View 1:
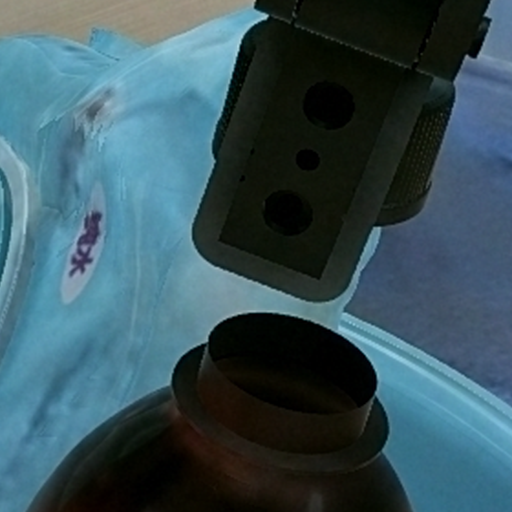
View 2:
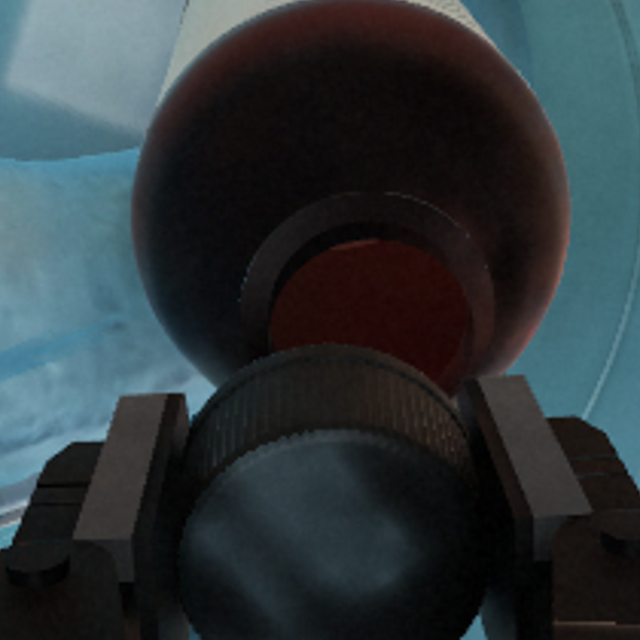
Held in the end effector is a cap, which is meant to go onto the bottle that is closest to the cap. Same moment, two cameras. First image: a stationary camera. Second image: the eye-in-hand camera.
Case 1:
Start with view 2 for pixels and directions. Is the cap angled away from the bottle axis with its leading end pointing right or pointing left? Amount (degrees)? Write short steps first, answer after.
Leading end at x=327, y=478
10 mm back along its center line: x=330, y=529
If it were straight, that would be at x=331, y=528
The difference has a component of 0.8 px left
At about 10.25 px/mm, that's 0.8 / 10.25 = 0.1 mm
Its back end leans asin(0.1 / 10) = 1° that way, so its leading end points right
So: Right, 1°
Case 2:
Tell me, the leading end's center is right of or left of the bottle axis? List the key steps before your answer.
Leading end at x=327, y=478, bottle at x=367, y=315
Gap along the axis ≈ 33.7 mm
Pushed straight on, it lands at x=318, y=348
Its miss has a component of 53.0 px left
Scale that way ≈ 7.97 px/mm
Offset = 53.0 / 7.97 = 6.6 mm
So: Left
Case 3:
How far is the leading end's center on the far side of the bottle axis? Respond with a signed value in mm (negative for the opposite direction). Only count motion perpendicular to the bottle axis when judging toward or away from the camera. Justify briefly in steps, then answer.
View 2: leading end at x=327, y=478, bottle at x=367, y=315
View 1: leading end at x=318, y=170, bottle at x=280, y=400
Let g be the gap along the axis, d the offset away from view 2's camera, and s the offset to the right in view 2
s ≈ -6.7 mm
In view 2 it looks 16.1 mm out along the axis: 0.39 g + 0.92 d + 0.04 s = 16.1
In view 1 it looks 31.9 mm out along the axis: 0.85 g - 0.03 d - 0.53 s = 31.9
Solving: g = 33.5 mm, d = 3.6 mm
So: 3.6
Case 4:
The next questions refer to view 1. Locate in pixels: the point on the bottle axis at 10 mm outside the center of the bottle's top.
x=298, y=342
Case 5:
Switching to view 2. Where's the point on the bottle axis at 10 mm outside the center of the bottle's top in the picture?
x=372, y=347
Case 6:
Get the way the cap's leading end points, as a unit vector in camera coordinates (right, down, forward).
[-0.02, -0.34, 0.94]
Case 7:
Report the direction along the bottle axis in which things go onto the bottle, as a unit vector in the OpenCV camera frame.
[-0.03, -0.33, 0.94]
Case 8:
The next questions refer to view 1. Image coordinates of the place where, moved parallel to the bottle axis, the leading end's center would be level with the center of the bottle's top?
x=260, y=369
